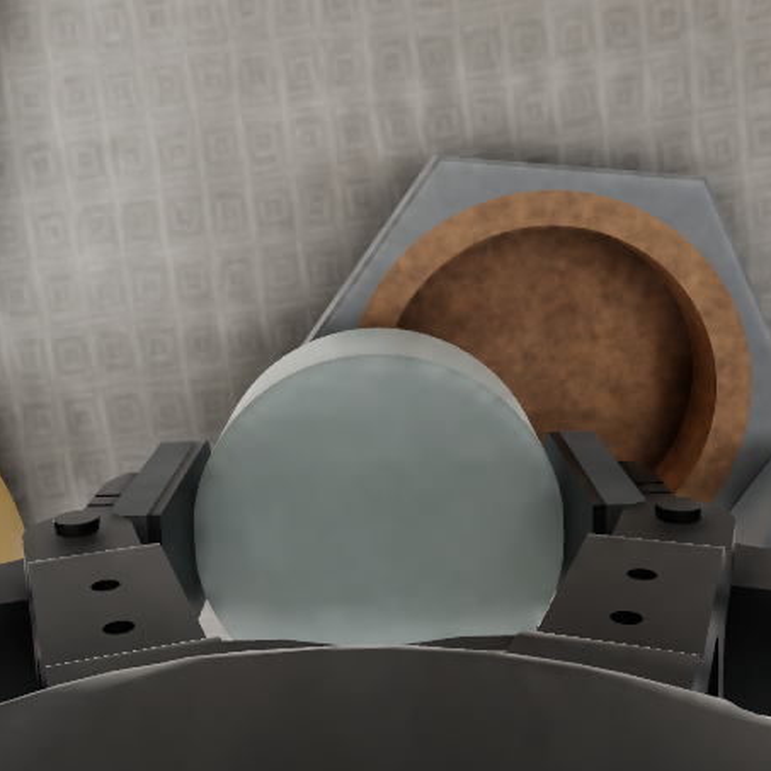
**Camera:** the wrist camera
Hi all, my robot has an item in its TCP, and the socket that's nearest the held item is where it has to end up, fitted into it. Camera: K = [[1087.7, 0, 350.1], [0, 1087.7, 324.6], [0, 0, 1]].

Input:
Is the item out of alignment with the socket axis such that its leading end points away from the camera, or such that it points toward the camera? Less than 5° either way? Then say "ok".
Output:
ok
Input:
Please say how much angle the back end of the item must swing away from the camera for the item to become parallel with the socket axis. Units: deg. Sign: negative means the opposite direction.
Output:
-1
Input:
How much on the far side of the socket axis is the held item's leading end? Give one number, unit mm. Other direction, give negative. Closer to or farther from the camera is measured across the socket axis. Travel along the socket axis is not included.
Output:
6.5
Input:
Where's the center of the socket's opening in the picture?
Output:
(547, 392)
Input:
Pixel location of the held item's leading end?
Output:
(378, 488)
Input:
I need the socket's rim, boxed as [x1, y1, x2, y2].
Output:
[380, 225, 716, 552]
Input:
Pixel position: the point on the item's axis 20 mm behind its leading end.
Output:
(378, 533)
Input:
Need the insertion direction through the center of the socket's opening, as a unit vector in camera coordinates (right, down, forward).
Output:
[0.03, -0.16, 0.99]
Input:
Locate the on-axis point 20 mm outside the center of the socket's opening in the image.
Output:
(569, 423)
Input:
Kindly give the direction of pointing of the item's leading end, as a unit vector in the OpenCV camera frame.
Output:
[0.03, -0.17, 0.99]
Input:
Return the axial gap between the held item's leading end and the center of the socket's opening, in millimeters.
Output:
4.4 mm
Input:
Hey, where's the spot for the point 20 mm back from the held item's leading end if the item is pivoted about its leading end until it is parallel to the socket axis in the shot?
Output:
(378, 532)
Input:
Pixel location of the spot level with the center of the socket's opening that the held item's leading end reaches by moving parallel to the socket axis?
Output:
(378, 480)
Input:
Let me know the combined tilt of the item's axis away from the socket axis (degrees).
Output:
1°
